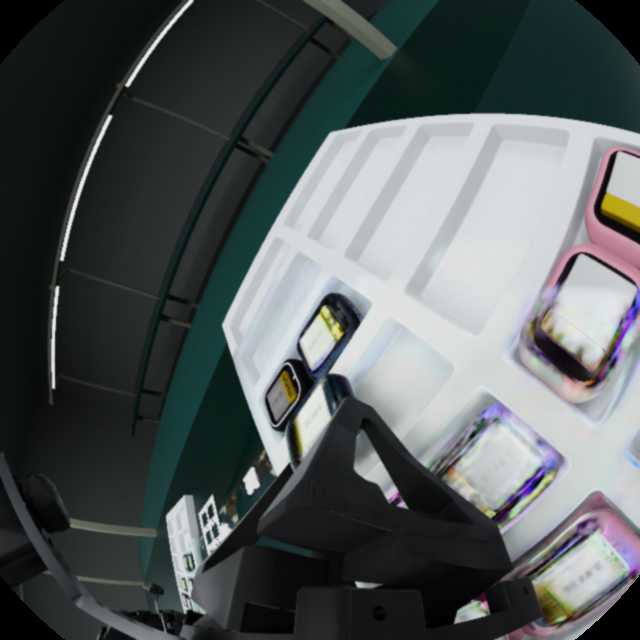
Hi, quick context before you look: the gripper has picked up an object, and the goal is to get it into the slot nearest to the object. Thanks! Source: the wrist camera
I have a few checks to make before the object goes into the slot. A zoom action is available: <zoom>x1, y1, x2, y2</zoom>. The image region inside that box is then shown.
<zoom>190, 240, 580, 630</zoom>
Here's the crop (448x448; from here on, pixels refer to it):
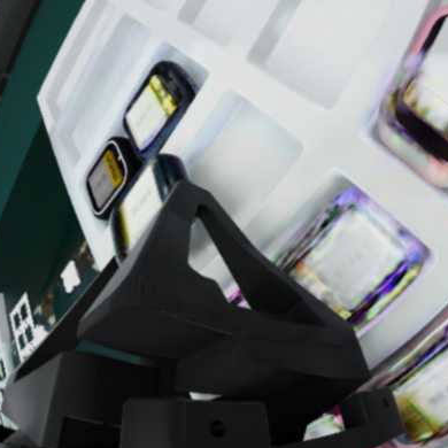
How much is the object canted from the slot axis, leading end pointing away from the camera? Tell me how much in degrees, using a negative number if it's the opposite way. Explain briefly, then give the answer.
If it were straight, the object would be seen about 48° from end-on
It's seen about 58° from end-on
Its back end leans 58 - 48 = 10° further from the camera, so its leading end points nearer to the camera
Final answer: -10
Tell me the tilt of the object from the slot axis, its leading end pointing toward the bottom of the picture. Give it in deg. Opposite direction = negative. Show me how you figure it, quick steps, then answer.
Leading end at (160, 216)
10 mm back along its center line: (141, 212)
If it were straight, that would be at (143, 216)
The difference has a component of 4.2 px toward the top of the picture
At about 2.28 px/mm, that's 4.2 / 2.28 = 1.8 mm
Its back end leans asin(1.8 / 10) = 10° that way, so its leading end points toward the bottom of the picture
Final answer: 10
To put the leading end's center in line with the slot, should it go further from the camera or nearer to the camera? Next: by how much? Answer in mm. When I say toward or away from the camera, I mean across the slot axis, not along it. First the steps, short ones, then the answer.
Leading end at (160, 216), slot at (183, 218)
Gap along the axis ≈ 5.5 mm
Pushed straight in, it lands at (169, 217)
Its miss has a component of 14.2 px further from the camera
Scale that way ≈ 1.57 px/mm
Offset = 14.2 / 1.57 = 9.0 mm
Final answer: nearer, 9.0 mm
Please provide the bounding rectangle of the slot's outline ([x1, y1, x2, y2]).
[108, 80, 308, 325]
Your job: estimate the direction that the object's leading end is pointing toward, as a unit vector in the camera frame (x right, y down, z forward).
[0.84, 0.38, 0.39]
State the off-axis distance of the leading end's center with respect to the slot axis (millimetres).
9.0 mm
